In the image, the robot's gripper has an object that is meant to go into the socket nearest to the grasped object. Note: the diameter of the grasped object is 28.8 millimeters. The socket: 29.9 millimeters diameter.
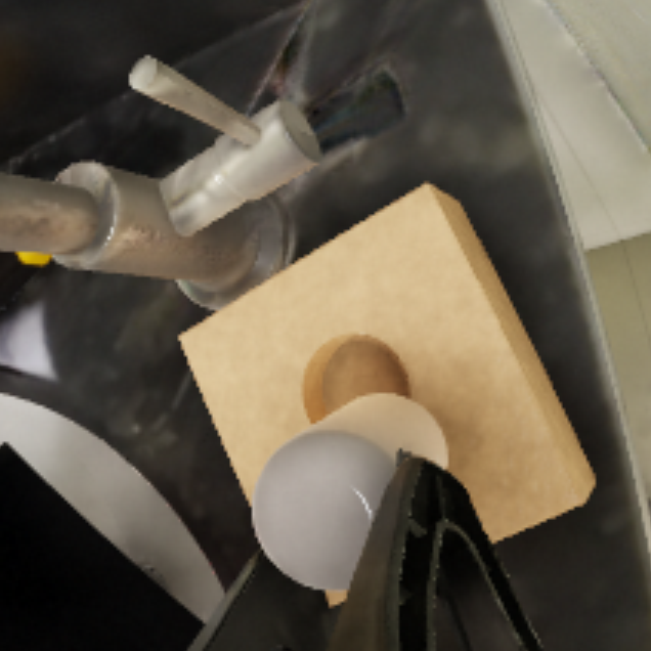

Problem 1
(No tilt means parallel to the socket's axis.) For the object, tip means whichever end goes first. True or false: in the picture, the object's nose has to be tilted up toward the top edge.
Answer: False
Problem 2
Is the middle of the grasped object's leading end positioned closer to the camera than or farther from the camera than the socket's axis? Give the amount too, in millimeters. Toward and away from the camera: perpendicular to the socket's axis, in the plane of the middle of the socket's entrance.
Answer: 11 mm closer
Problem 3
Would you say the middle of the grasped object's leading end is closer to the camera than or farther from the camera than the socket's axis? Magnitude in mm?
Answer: 11 mm closer
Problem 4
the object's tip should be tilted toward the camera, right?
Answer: yes
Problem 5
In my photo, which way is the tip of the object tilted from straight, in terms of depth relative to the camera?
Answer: Away from the camera
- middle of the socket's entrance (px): (354, 392)
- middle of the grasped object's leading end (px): (385, 454)
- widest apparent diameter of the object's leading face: 124 px
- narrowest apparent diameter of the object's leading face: 119 px
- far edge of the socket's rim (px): (303, 405)
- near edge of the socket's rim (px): (408, 377)
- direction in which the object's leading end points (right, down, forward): [0.26, -0.09, 0.96]
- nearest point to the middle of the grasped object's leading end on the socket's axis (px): (327, 396)
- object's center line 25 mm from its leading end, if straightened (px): (340, 470)
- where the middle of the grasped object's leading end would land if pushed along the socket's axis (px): (408, 445)
